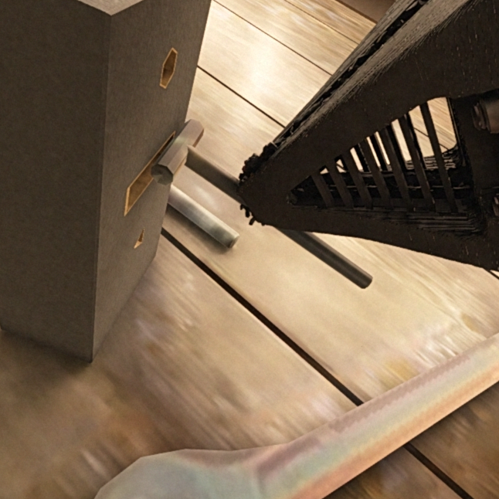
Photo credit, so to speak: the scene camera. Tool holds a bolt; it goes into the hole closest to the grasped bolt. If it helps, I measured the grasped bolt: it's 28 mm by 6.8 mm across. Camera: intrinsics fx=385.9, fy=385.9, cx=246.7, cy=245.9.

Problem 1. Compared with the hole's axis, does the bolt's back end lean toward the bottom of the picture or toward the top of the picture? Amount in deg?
12 degrees down
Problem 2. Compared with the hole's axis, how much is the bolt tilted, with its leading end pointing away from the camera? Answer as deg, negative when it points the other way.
-11
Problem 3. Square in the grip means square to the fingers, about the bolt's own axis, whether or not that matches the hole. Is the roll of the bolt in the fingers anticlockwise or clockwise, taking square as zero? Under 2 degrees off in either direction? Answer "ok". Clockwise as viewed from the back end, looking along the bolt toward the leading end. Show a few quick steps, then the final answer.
Across its leading end, its midline runs from (166, 148) to (173, 136)
Square in the fingers, that would run from (166, 148) to (173, 136)
So it's rolled about 0°
Answer: ok
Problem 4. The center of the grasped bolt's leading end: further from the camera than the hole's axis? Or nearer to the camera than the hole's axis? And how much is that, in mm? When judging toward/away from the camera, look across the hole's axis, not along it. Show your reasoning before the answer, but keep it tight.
Leading end at (169, 142), hole at (151, 170)
Gap along the axis ≈ 1.5 mm
Pushed straight in, it lands at (165, 140)
Its miss has a component of 2.0 px further from the camera
Scale that way ≈ 0.85 px/mm
Offset = 2.0 / 0.85 = 2.4 mm
Answer: 2.4 mm further
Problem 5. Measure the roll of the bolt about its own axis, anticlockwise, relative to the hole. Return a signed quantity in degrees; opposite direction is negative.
0
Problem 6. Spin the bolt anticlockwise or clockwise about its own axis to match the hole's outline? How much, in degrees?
0 degrees
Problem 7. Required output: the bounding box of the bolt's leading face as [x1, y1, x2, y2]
[147, 116, 189, 173]
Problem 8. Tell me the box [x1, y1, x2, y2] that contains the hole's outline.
[126, 133, 173, 212]
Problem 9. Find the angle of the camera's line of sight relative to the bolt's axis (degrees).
87
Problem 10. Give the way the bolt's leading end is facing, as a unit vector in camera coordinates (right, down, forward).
[-0.80, -0.54, -0.25]
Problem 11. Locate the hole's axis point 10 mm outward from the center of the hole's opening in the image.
(183, 183)
